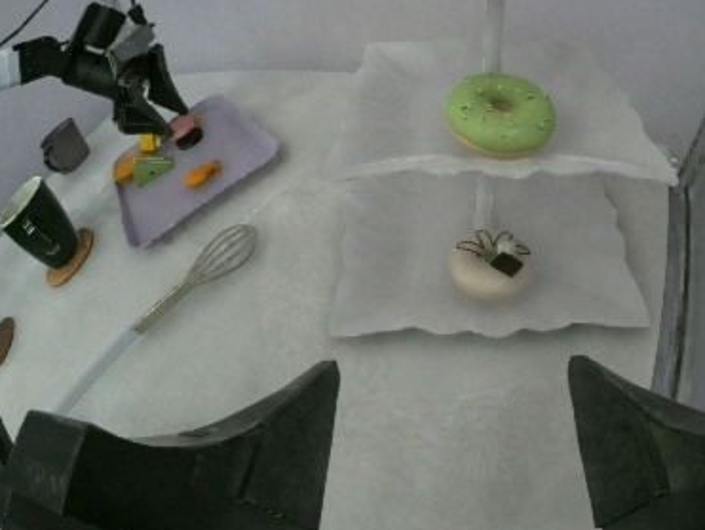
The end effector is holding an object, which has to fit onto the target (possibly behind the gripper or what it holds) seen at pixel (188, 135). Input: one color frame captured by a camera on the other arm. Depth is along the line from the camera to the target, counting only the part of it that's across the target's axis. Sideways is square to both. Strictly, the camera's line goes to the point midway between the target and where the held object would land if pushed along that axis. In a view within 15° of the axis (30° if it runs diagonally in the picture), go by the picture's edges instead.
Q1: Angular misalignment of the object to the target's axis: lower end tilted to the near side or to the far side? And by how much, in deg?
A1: far side, 5°
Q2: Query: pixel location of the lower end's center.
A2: (181, 129)
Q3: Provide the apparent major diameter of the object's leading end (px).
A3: 29 px
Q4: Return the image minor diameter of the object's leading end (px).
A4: 12 px
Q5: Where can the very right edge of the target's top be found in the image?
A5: (201, 127)
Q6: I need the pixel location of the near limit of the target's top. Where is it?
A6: (190, 140)
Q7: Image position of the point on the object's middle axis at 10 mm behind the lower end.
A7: (178, 125)
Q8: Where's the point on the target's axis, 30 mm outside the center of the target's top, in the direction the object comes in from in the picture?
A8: (180, 120)
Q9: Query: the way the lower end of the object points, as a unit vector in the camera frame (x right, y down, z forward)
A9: [0.05, 0.39, 0.92]
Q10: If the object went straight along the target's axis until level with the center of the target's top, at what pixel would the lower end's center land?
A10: (185, 137)
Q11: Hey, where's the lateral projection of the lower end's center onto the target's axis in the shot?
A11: (184, 128)
